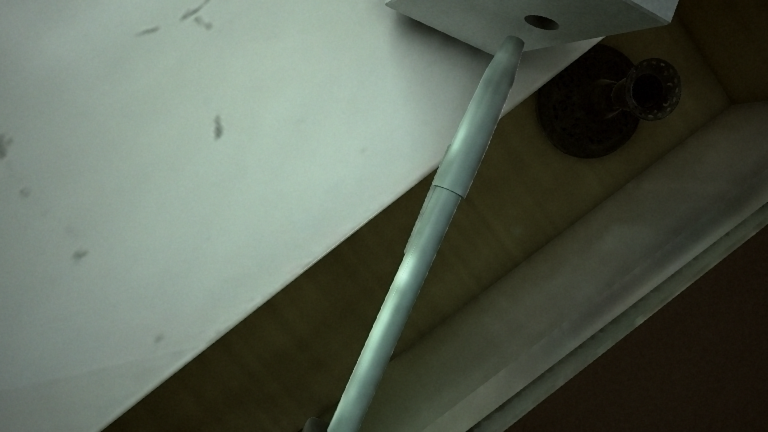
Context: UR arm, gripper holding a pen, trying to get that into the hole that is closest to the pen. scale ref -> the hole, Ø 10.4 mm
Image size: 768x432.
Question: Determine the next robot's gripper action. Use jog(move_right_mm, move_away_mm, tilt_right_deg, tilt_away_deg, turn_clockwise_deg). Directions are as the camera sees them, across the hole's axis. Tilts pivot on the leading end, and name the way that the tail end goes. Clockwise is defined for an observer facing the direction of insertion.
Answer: jog(5.6, -6.9, 5, 9, 0)
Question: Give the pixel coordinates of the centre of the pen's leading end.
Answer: (515, 41)
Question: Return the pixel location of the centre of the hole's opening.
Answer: (541, 22)
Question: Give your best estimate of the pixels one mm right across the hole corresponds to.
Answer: 3.5
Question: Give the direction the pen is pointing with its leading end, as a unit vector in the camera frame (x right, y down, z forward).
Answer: [0.41, -0.91, 0.08]
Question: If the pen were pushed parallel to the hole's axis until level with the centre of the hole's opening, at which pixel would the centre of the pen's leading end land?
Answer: (520, 25)
